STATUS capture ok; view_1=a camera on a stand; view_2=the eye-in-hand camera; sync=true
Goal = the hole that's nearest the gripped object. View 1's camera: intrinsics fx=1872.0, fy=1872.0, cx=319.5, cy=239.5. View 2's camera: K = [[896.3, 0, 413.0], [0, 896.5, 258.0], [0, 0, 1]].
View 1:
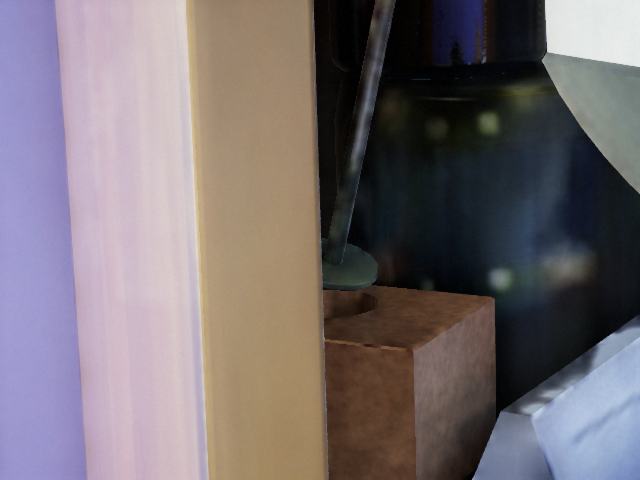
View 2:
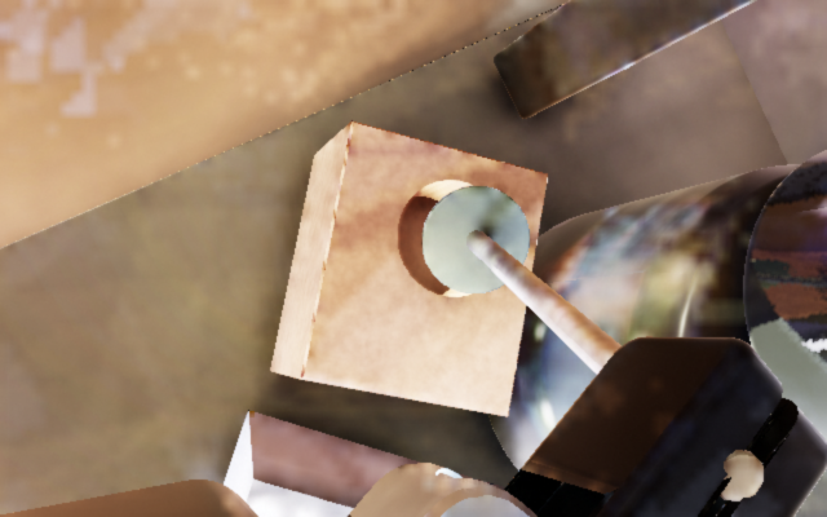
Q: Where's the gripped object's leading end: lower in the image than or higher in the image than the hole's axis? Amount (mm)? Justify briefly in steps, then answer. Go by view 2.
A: Leading end at [475, 239], hole at [453, 238]
Gap along the axis ≈ 10.1 mm
Pushed straight in, it lands at [459, 243]
Its miss has a component of 6.8 px toward the bottom of the picture
Scale that way ≈ 4.03 px/mm
Offset = 6.8 / 4.03 = 1.7 mm
Answer: lower, 1.7 mm
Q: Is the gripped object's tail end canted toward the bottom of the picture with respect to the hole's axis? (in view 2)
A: yes
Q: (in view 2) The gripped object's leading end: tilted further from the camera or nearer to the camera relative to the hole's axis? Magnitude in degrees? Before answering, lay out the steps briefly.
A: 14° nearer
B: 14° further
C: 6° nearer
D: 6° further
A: Leading end at [475, 239]
50 mm back along its center line: [526, 286]
If it were straight, that would be at [575, 213]
The difference has a component of 60.0 px nearer to the camera
At about 4.89 px/mm, that's 60.0 / 4.89 = 12.3 mm
Its tail end leans asin(12.3 / 50) = 14° that way, so its leading end points further from the camera
Answer: B
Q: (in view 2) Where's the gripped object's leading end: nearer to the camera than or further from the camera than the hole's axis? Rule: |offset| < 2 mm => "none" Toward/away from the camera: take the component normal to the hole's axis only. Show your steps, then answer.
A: View 2: leading end at [475, 239], hole at [453, 238]
View 1: leading end at [331, 267], hole at [327, 303]
Let g be the gap along the axis, d the offset away from view 2's camera, and s the offset downward in view 2
s ≈ 1.7 mm
In view 2 it looks 4.9 mm out along the axis: 0.36 g + 0.93 d - 0.01 s = 4.9
In view 1 it looks 10.1 mm out along the axis: 0.96 g + 0.27 d - 0.01 s = 10.1
Solving: g = 10.2 mm, d = 1.4 mm
Answer: none
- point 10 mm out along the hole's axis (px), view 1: [325, 268]
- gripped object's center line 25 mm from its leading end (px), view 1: [348, 187]
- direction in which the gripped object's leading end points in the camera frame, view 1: [-0.17, 0.87, 0.47]
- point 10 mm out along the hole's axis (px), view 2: [468, 234]
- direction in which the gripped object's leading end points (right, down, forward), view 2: [-0.12, -0.19, 0.97]
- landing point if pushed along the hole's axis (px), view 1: [333, 302]
